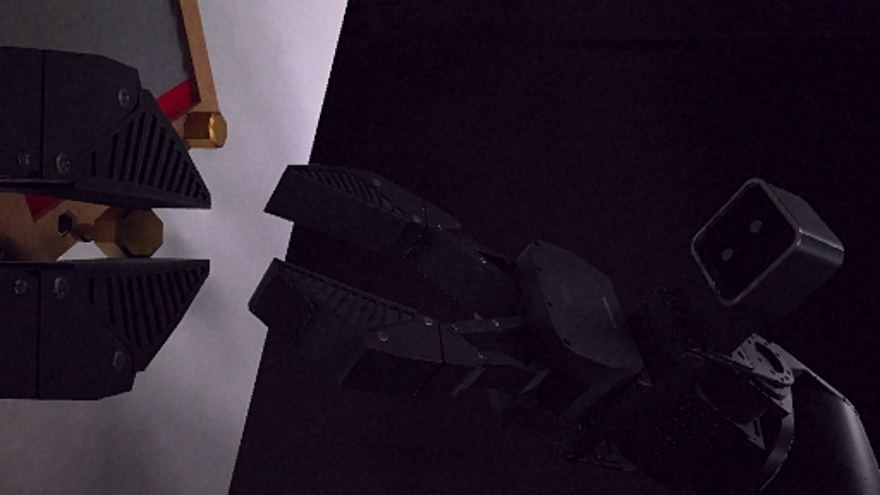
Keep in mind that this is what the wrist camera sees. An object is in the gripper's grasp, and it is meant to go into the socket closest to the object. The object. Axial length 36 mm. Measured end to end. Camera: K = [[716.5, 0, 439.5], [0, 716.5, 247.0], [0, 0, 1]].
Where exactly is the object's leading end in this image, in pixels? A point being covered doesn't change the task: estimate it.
(74, 232)
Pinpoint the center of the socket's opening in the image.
(67, 225)
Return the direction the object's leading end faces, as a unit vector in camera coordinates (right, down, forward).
[-0.82, -0.01, 0.57]
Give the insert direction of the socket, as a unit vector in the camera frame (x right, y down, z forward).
[-0.99, -0.04, 0.15]
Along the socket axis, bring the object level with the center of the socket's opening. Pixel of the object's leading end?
(61, 232)
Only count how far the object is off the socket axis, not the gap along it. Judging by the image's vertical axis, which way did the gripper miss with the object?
Down
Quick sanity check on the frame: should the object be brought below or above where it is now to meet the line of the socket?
Above
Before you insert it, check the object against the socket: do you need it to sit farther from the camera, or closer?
Farther
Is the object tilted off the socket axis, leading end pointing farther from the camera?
yes
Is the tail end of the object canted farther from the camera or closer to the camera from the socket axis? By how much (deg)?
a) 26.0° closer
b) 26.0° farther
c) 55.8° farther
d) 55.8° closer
a
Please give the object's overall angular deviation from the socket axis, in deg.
26.0°
